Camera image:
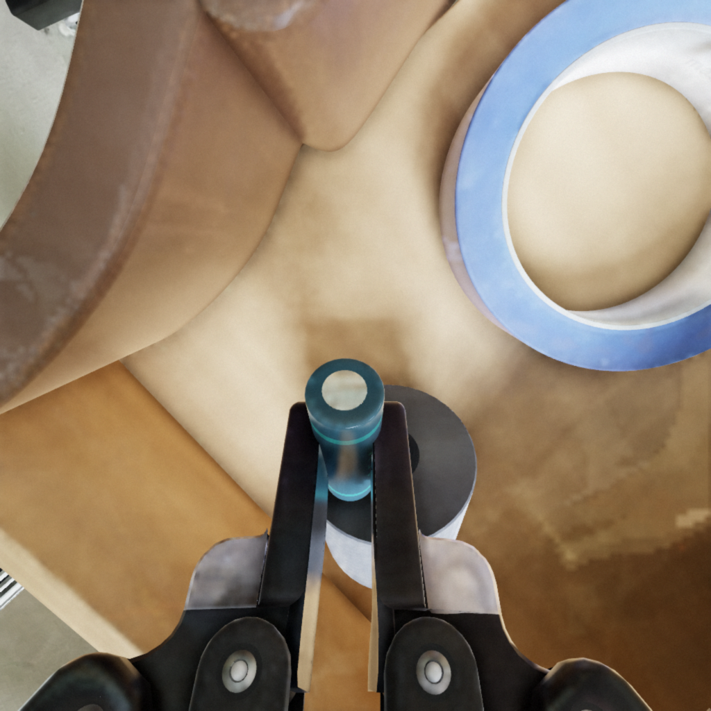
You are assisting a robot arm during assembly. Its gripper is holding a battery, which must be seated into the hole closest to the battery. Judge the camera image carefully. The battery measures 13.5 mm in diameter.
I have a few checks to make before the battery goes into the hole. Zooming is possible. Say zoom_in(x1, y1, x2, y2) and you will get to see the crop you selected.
zoom_in(230, 350, 480, 600)
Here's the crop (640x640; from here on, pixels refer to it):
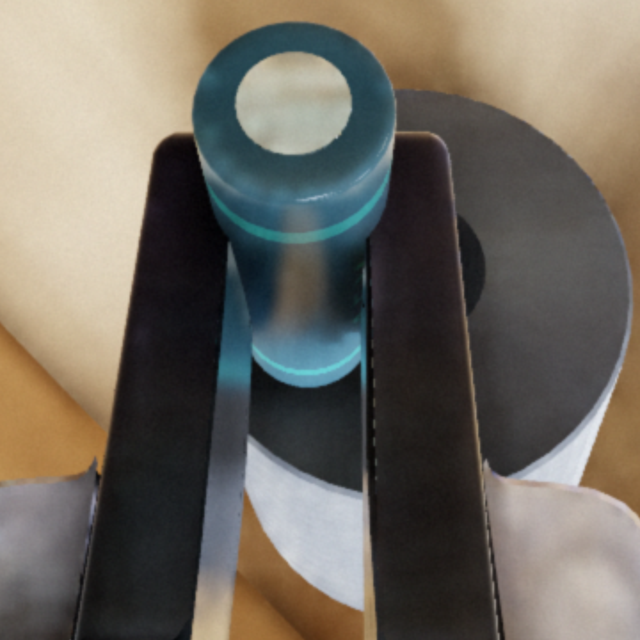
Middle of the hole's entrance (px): (403, 265)
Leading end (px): (308, 325)
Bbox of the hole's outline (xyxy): [321, 194, 485, 343]
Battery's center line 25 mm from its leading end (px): (302, 240)
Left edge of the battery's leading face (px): (245, 330)
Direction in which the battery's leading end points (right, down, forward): [0.01, 0.54, 0.84]
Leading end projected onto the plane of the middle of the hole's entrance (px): (309, 331)

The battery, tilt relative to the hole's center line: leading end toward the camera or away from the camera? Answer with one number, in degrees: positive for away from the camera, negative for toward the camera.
+8

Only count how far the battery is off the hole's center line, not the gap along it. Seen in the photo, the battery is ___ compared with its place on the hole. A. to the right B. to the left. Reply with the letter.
B

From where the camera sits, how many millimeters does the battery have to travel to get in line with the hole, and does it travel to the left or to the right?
10.9 mm, to the right

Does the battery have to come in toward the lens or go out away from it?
out

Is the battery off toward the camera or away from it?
toward

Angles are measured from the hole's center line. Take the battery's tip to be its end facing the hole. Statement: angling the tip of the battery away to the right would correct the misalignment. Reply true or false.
true
